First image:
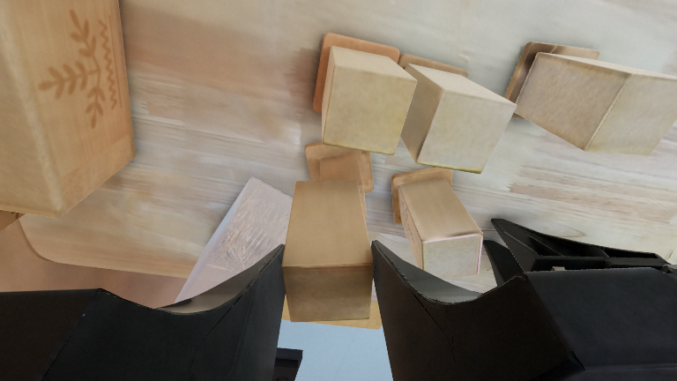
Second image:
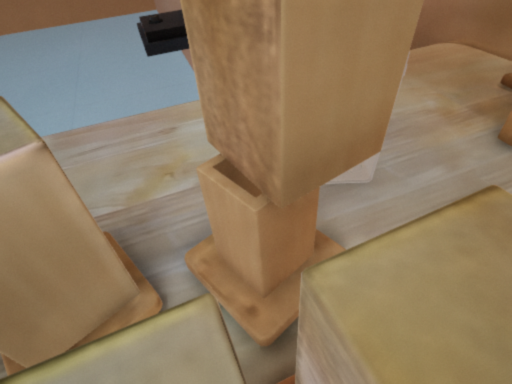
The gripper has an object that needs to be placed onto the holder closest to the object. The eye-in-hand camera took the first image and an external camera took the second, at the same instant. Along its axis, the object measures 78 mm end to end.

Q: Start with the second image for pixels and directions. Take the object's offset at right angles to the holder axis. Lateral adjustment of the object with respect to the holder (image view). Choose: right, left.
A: Left
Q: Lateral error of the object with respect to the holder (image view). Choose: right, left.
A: Right
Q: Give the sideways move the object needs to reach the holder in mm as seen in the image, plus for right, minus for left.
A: -11.2 mm
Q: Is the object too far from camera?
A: Yes
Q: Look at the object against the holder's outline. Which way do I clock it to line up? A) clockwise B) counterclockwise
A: B
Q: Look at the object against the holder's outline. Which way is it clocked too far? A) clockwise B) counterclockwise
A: A
